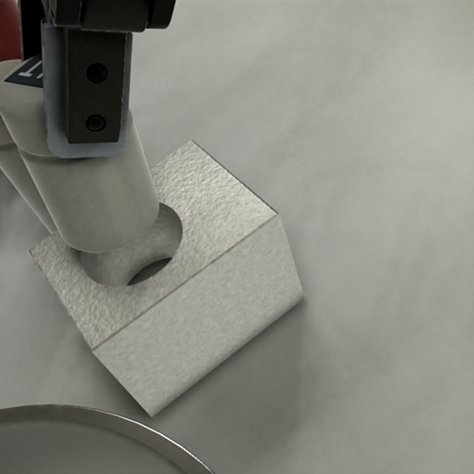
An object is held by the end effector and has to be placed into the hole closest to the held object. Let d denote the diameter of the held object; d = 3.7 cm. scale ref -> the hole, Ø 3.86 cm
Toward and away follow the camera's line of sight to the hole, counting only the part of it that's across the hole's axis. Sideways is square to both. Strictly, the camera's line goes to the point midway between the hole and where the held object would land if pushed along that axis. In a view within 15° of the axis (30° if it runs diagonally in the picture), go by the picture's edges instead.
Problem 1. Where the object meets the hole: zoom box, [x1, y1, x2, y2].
[30, 150, 230, 350]
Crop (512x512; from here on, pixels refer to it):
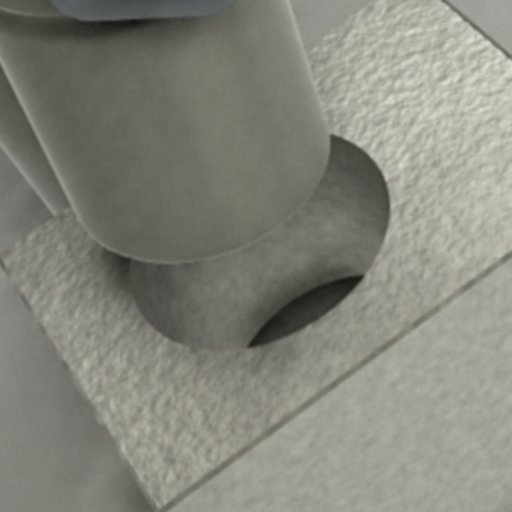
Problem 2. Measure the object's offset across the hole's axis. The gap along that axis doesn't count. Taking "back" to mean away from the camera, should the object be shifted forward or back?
forward
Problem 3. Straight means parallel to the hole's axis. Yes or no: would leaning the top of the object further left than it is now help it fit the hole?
yes
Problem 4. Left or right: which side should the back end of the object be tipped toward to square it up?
Left
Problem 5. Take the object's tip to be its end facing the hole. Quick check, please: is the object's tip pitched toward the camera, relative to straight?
Yes
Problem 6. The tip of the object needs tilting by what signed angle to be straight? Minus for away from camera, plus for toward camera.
-2°
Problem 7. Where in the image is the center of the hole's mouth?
(258, 234)
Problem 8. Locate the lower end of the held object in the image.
(207, 176)
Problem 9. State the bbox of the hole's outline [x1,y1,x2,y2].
[129, 130, 389, 350]
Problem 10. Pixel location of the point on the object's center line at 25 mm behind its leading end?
(151, 39)
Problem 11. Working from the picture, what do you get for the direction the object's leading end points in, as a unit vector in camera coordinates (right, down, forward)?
[0.14, 0.70, 0.70]
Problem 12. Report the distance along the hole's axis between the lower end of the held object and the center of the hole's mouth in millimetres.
4.1 mm
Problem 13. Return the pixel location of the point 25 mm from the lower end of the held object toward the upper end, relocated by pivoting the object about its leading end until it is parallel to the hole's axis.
(129, 54)
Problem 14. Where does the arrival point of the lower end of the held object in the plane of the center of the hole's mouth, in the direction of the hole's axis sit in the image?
(218, 194)
